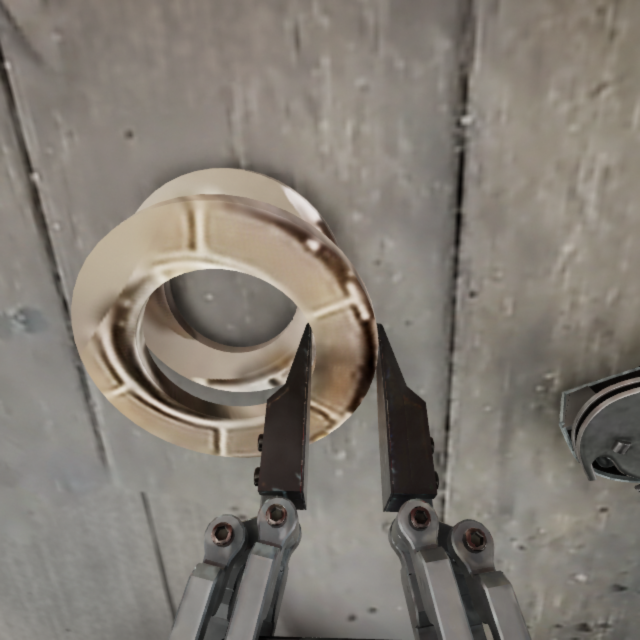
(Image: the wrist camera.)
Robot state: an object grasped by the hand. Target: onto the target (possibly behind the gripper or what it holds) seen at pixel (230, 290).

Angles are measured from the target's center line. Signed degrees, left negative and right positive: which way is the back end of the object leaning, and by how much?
+3.3°
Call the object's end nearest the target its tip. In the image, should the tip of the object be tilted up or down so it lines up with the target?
down
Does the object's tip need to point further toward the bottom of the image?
Yes
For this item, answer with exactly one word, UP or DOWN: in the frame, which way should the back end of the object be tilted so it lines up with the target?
UP
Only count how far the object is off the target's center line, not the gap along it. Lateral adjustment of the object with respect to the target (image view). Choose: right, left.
Left
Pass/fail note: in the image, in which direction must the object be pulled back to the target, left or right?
Left
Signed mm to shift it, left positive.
12.3 mm
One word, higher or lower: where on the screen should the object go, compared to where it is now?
higher
